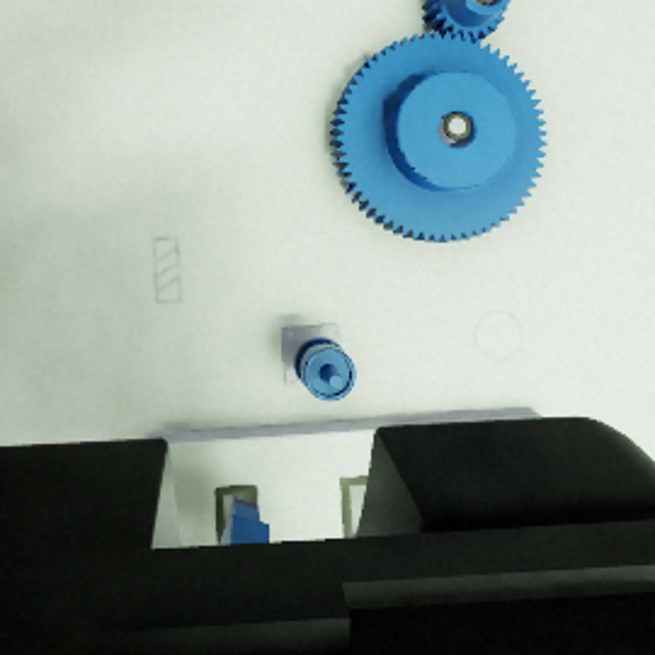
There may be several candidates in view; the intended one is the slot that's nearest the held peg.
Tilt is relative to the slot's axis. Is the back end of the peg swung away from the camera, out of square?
Yes

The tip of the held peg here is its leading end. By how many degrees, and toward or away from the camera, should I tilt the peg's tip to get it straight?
8 degrees, away from the camera.

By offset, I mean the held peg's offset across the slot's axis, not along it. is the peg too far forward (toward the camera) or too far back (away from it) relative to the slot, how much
too far forward, 4.9 mm

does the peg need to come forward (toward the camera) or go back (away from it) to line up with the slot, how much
back, 4.9 mm

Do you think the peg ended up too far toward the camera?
Yes

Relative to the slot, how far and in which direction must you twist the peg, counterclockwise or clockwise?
Twist it 20° counterclockwise.

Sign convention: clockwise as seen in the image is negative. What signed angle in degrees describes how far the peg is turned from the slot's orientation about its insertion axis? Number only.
-20

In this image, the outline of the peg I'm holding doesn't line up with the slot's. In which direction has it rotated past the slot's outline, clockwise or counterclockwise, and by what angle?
Clockwise, 20°.
